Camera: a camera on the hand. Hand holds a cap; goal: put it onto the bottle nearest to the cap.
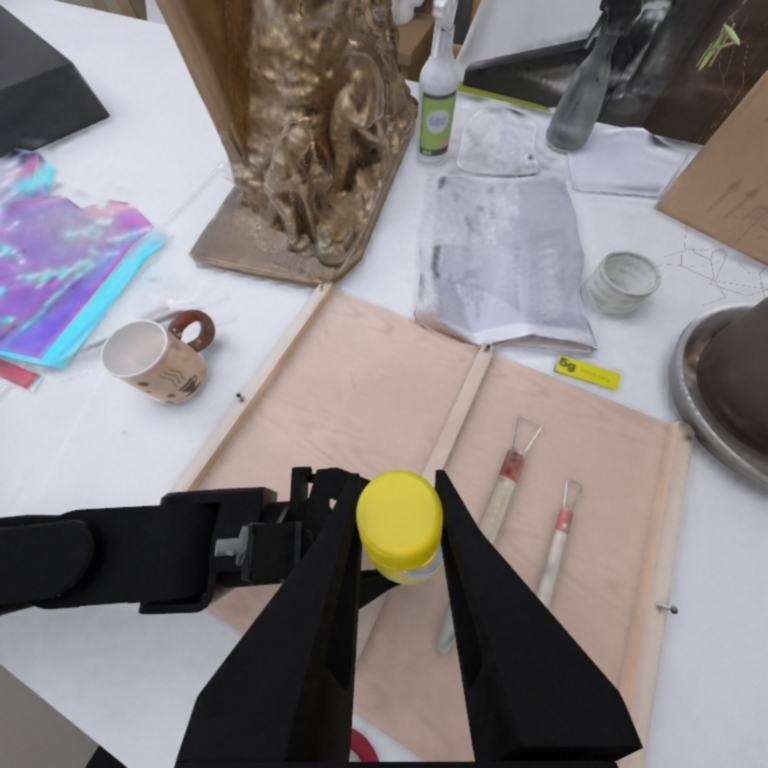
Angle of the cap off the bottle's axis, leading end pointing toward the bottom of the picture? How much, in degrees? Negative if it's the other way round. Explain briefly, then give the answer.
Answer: Leading end at [400, 525]
10 mm back along its center line: [399, 516]
If it were straight, that would be at [400, 526]
The difference has a component of 9.4 px toward the top of the picture
At about 3.06 px/mm, that's 9.4 / 3.06 = 3.1 mm
Its tail end leans asin(3.1 / 10) = 18° that way, so its leading end points toward the bottom of the picture
So: 18
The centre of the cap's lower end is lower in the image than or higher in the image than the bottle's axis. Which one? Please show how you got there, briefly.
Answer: Leading end at [400, 525], bottle at [416, 544]
Gap along the axis ≈ 27.4 mm
Pushed straight on, it lands at [399, 524]
Its miss has a component of 20.5 px toward the top of the picture
Scale that way ≈ 2.42 px/mm
Offset = 20.5 / 2.42 = 8.5 mm
So: higher
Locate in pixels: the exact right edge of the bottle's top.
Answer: [445, 544]
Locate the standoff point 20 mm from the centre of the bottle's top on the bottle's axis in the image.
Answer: [420, 548]
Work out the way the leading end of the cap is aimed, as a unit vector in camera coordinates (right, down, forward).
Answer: [0.07, 0.65, 0.76]
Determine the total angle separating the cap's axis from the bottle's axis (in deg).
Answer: 18°
